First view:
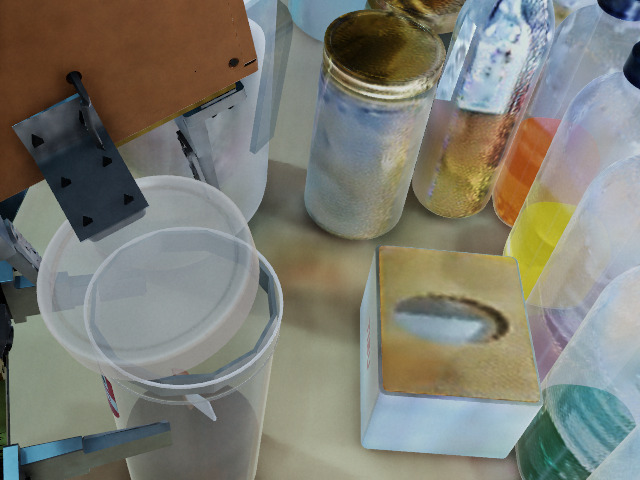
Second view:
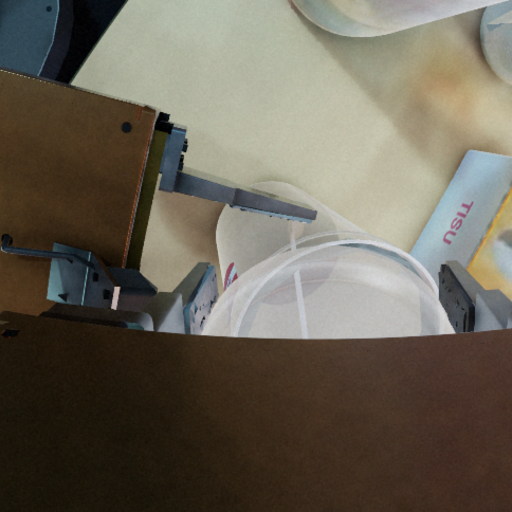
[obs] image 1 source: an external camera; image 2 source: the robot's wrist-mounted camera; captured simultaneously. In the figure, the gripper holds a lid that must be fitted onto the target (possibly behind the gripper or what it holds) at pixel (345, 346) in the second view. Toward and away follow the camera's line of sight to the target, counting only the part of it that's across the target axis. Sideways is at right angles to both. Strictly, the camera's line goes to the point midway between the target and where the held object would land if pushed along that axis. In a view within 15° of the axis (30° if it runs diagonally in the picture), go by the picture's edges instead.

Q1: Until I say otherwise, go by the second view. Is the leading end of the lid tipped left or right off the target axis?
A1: right

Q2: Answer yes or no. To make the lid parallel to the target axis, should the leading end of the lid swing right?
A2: no

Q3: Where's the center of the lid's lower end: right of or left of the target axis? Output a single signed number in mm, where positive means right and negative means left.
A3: -9.6

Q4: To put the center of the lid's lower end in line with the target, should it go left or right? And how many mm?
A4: right, 9.6 mm

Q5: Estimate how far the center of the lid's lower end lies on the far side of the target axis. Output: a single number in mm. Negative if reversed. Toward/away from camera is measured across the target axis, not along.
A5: -8.8

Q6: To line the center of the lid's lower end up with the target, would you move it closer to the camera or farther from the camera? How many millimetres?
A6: farther, 8.8 mm
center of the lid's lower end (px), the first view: (155, 281)
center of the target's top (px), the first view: (184, 298)
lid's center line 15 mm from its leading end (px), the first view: (145, 264)
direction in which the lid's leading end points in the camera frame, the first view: [0.11, 0.54, 0.84]
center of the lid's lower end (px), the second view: (327, 363)
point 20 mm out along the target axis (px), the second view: (361, 368)
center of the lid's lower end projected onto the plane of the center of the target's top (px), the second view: (316, 343)
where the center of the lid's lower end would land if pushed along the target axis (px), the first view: (157, 303)
